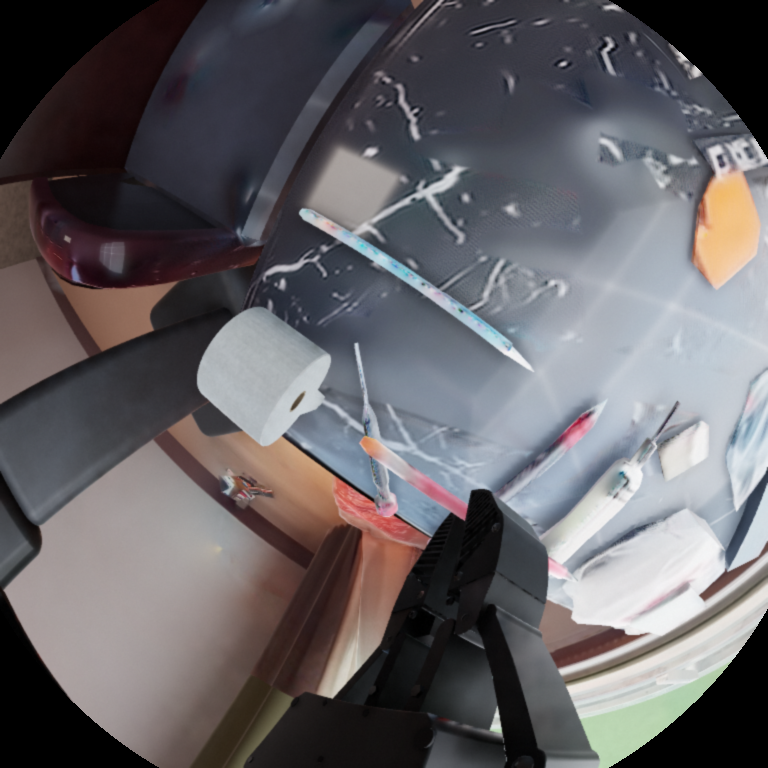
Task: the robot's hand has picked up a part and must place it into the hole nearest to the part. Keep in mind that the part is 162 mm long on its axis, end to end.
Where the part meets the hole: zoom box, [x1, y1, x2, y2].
[260, 320, 450, 510]
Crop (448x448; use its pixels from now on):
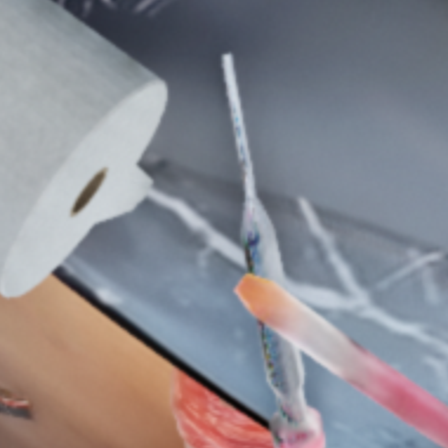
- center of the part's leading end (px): [240, 281]
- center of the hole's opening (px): [88, 192]
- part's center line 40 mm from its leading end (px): [405, 400]
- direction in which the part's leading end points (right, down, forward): [-0.80, -0.60, 0.01]
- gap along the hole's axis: 34 mm
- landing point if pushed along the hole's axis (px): [98, 177]
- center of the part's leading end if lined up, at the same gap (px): [230, 296]
